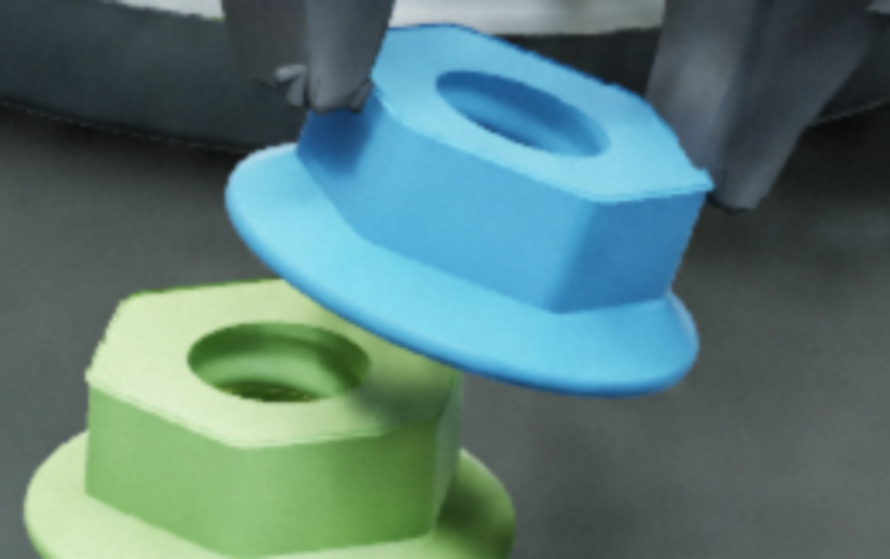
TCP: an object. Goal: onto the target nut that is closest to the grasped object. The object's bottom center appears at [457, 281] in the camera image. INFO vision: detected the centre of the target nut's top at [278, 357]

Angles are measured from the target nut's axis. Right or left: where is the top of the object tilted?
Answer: right

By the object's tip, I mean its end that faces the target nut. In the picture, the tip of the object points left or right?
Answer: left

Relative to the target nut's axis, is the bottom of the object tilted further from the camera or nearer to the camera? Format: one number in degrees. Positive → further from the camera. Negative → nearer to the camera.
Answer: -4

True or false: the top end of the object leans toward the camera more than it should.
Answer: False

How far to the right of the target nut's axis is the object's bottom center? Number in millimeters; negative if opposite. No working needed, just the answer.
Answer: +12
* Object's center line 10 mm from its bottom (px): [507, 152]
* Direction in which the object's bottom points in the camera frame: [-0.35, 0.89, 0.31]
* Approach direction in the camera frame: [-0.06, 0.91, 0.40]
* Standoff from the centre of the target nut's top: 7 mm
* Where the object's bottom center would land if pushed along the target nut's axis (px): [452, 368]
